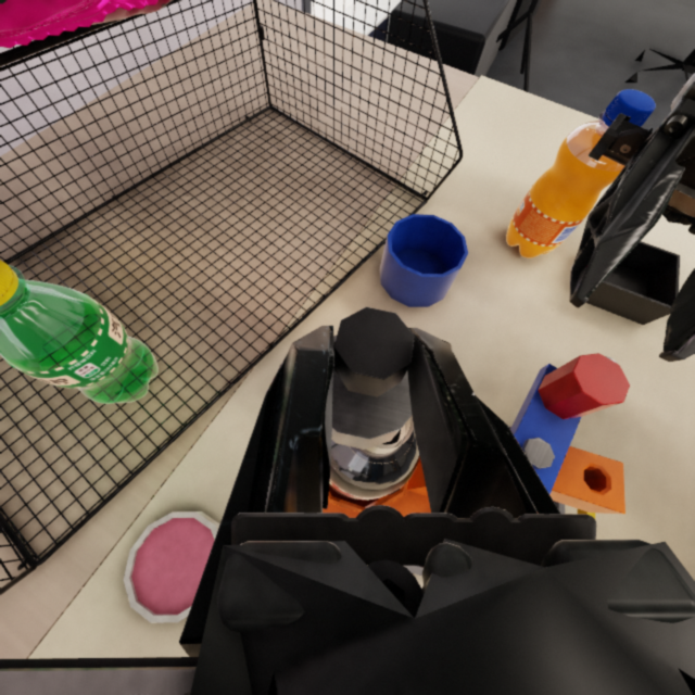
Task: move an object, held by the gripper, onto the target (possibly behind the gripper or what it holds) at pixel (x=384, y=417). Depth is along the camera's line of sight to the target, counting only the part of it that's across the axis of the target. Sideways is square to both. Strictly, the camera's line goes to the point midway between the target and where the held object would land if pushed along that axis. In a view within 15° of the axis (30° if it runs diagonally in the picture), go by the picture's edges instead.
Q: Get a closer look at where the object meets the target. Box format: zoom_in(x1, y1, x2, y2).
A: zoom_in(250, 320, 450, 520)
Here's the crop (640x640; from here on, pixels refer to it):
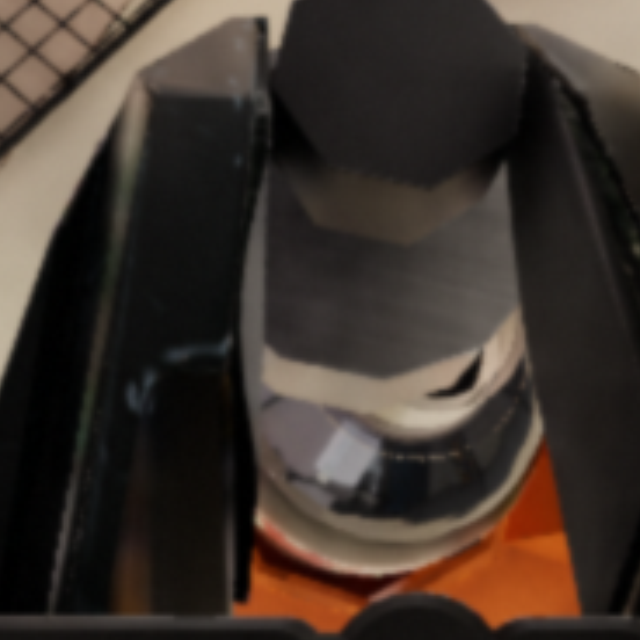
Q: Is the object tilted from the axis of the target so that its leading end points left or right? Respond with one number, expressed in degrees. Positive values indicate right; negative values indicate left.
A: +1
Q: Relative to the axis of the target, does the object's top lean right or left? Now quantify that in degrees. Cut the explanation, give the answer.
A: Left, 1°
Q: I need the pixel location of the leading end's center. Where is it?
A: (354, 244)
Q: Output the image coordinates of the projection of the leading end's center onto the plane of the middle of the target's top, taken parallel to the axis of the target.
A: (346, 270)
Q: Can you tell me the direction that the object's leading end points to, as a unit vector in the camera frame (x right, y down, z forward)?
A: [-0.05, 0.44, 0.89]
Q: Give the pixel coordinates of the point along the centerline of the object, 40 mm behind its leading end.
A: (392, 98)
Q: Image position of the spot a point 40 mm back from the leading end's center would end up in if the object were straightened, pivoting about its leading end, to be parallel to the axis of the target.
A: (395, 111)
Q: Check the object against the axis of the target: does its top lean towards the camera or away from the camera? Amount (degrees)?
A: Away, 1°
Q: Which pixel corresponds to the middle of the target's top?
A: (432, 311)
